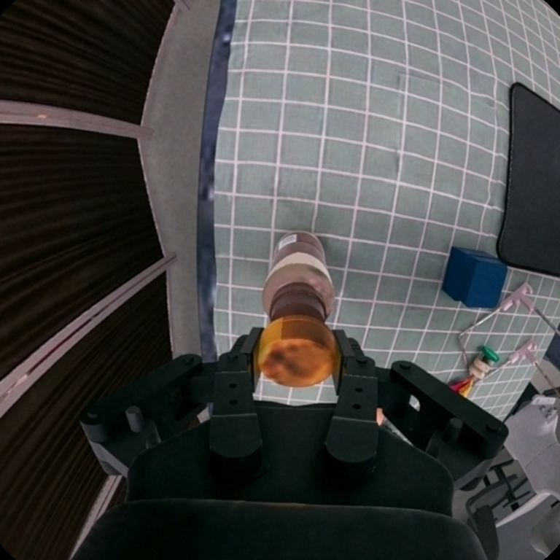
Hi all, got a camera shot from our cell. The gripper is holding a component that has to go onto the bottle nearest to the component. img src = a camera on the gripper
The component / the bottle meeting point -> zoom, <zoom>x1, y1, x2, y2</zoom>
<zoom>240, 280, 360, 400</zoom>
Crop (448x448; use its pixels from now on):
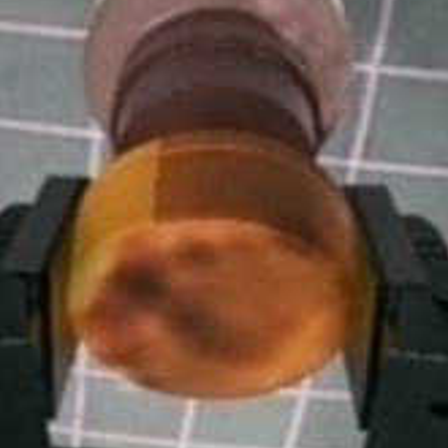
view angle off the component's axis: 45 degrees
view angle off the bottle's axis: 31 degrees
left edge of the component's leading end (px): (78, 231)
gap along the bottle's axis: 22 mm
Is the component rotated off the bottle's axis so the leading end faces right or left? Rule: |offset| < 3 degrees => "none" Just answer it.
none
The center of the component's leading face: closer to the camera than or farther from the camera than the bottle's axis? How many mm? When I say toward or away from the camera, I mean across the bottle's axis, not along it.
closer, 4 mm
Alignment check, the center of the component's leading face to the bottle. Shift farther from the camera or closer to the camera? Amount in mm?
farther, 4 mm
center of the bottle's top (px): (214, 176)
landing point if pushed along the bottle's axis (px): (215, 158)
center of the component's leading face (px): (215, 235)
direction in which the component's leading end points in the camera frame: [0.07, -0.52, 0.85]
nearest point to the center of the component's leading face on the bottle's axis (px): (213, 255)
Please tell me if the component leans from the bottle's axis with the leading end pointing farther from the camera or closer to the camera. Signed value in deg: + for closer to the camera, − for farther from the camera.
10
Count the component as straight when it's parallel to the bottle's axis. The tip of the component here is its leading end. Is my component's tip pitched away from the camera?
No.
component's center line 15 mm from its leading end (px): (212, 314)
